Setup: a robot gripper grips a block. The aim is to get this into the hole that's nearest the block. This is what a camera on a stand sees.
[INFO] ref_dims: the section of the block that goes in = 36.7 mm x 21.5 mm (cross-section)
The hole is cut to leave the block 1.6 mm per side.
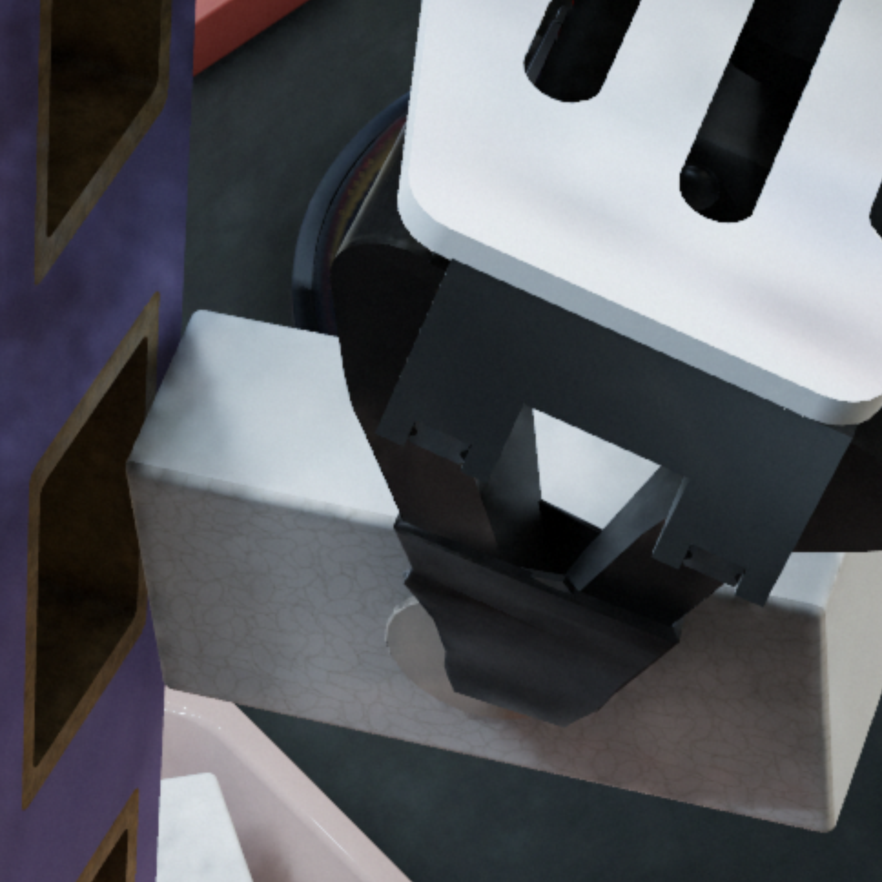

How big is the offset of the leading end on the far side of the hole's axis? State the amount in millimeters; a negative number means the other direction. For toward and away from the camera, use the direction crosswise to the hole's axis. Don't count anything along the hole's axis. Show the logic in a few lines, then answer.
Leading end at (177, 499), hole at (90, 553)
Gap along the axis ≈ 3.0 mm
Pushed straight in, it lands at (149, 490)
Its miss has a component of 35.4 px away from the camera
Scale that way ≈ 2.83 px/mm
Offset = 35.4 / 2.83 = 12.5 mm
So: +12.5

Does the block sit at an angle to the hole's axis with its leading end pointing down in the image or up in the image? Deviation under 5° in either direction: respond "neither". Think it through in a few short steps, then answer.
Leading end at (177, 499)
50 mm back along its center line: (654, 600)
If it were straight, that would be at (638, 659)
The difference has a component of 60.7 px up in the image
At about 10.17 px/mm, that's 60.7 / 10.17 = 6.0 mm
Its back end leans asin(6.0 / 50) = 7° that way, so its leading end points down in the image
So: down

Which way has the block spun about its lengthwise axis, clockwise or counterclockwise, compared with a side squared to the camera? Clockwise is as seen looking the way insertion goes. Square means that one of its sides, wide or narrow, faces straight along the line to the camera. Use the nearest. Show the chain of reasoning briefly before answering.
Across its leading end, its midline runs from (141, 581) to (212, 419)
Square to the camera, that would run from (155, 604) to (199, 395)
So it's rolled about 36° clockwise
So: clockwise

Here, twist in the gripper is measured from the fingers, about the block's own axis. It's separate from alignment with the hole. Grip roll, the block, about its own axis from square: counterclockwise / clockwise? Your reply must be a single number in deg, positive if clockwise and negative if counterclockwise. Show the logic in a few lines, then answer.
Across its leading end, its midline runs from (141, 581) to (212, 419)
Square in the fingers, that would run from (140, 572) to (213, 428)
So it's rolled about 7° counterclockwise
So: -7

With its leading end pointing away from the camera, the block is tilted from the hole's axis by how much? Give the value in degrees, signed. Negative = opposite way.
+1

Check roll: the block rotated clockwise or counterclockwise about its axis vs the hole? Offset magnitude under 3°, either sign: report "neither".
counterclockwise

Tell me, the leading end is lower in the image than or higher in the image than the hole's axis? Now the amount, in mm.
higher, 7.9 mm
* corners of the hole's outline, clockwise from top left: (148, 330), (136, 614), (33, 772), (40, 488)
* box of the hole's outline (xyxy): [33, 330, 148, 772]
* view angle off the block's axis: 73°
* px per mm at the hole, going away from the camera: 2.9
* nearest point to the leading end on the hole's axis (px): (118, 563)
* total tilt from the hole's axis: 7°
